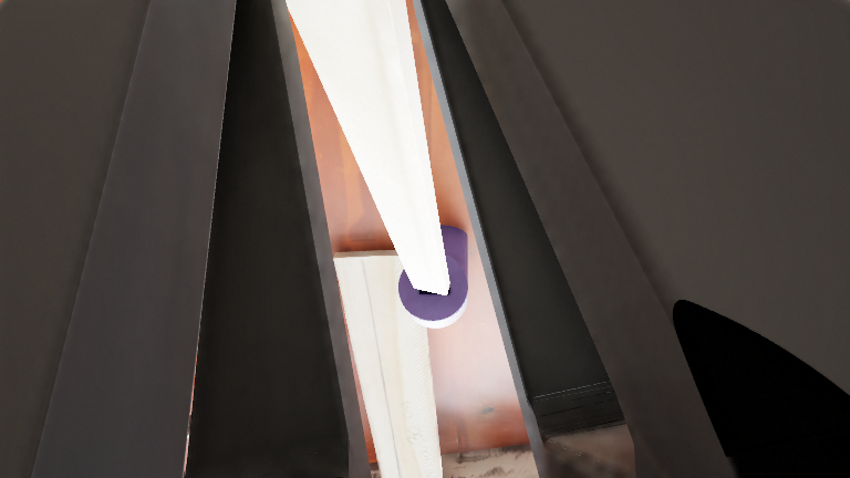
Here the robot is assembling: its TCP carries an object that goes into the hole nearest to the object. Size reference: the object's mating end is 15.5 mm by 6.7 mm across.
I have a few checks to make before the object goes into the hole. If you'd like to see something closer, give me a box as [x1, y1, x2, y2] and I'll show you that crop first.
[390, 240, 510, 360]
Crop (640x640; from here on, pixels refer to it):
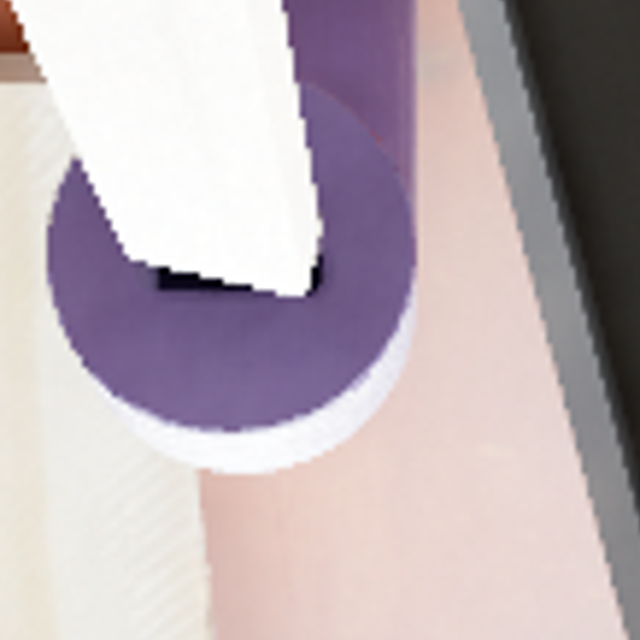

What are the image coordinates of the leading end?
(222, 240)

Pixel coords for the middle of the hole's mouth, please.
(229, 248)

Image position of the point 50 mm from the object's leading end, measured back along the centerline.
(183, 110)

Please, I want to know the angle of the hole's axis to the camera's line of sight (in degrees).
11°

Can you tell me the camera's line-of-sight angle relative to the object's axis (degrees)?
11°

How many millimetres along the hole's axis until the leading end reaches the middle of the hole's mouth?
Unclear from nearly end-on: probably 17 to 49 mm. A side view would help.

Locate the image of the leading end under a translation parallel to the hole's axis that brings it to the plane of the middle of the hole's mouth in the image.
(239, 300)

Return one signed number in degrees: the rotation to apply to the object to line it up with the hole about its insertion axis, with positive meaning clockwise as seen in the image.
-11

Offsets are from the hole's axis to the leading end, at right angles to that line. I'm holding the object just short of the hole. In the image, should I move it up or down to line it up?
up

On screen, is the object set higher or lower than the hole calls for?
lower

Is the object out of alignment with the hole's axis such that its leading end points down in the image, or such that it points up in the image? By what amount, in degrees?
Up, 1°
